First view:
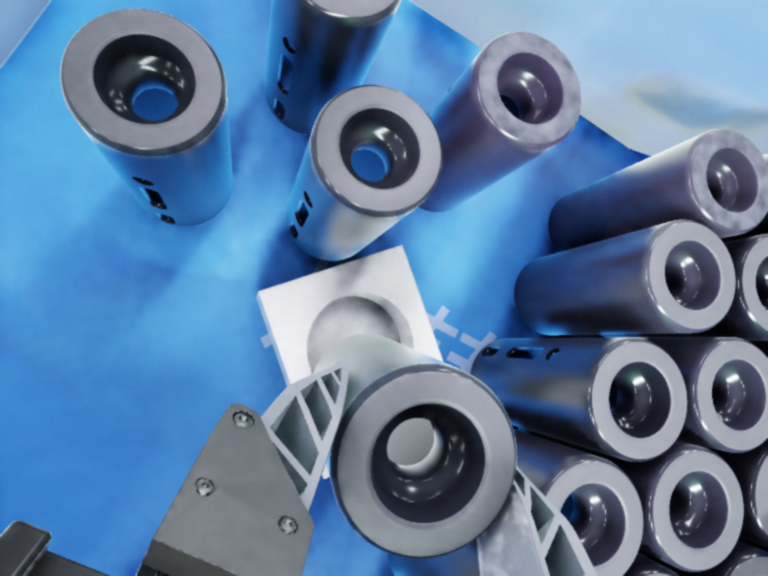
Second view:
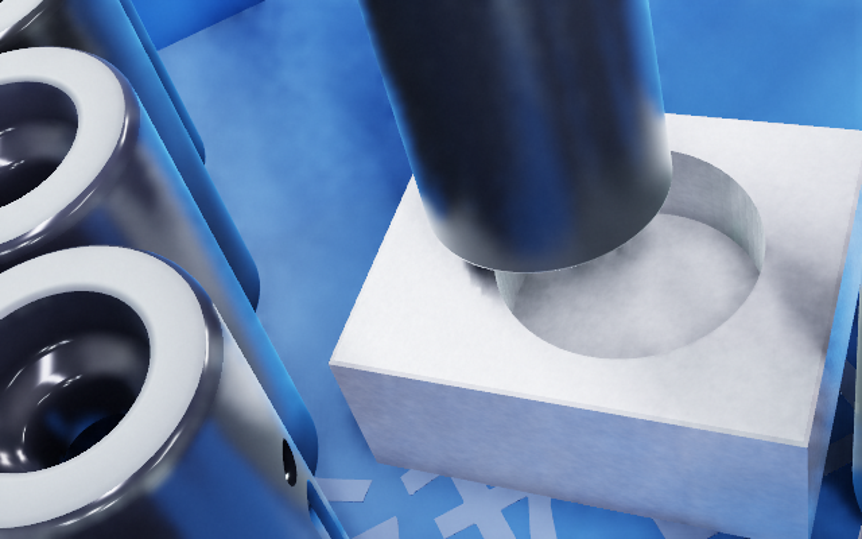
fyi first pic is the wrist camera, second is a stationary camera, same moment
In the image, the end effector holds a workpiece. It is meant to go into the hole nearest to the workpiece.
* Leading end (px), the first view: (365, 386)
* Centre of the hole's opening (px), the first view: (361, 347)
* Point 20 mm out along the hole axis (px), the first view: (371, 347)
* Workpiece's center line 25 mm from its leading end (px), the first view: (373, 397)
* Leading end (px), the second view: (547, 186)
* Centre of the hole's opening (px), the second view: (626, 247)
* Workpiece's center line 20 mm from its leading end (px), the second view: (530, 112)
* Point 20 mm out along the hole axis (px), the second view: (615, 183)
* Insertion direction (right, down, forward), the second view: [0.22, 0.61, 0.76]
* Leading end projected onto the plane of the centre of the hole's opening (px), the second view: (553, 212)
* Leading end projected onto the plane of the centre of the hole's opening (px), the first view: (361, 385)
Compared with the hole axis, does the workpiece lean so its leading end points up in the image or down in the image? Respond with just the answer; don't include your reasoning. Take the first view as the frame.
Up
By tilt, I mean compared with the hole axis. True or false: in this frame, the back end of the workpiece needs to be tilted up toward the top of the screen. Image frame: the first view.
True
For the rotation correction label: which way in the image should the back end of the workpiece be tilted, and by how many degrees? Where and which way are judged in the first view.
Right, 5°
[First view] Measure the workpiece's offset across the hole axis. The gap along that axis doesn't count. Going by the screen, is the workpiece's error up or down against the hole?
The error is down on the screen.
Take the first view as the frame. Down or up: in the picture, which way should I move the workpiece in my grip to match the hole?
up
